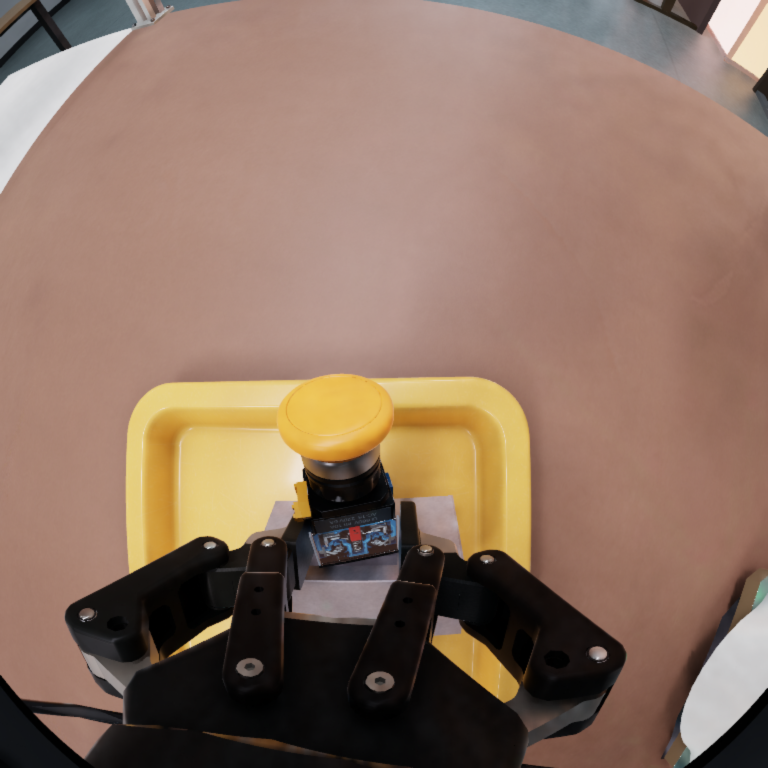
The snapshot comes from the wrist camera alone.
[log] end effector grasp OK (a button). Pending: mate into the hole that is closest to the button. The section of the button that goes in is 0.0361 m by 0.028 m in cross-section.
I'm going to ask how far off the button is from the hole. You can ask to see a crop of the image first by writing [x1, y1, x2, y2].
[220, 320, 540, 640]
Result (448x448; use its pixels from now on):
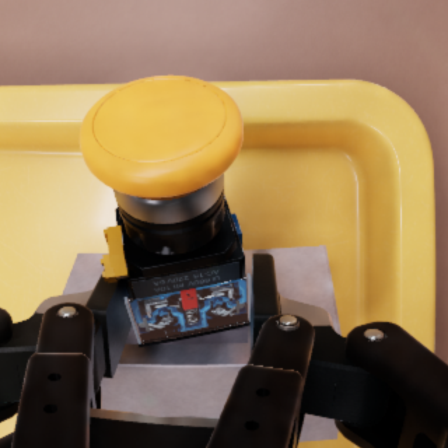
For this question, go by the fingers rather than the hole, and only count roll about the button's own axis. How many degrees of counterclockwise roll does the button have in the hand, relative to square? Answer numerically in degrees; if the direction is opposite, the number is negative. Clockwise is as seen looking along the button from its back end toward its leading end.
15
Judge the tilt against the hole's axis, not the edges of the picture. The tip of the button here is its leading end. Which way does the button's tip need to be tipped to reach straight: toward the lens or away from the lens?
Toward the lens, by 13°.
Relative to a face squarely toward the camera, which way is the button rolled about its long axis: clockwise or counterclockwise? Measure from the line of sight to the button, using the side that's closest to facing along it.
Counterclockwise
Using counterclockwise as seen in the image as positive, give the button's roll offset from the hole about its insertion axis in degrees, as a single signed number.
14
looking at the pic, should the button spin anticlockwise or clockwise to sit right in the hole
clockwise
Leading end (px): (188, 301)
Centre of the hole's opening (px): (189, 309)
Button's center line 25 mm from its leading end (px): (180, 255)
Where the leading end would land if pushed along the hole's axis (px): (189, 309)
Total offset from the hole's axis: 0.3 mm
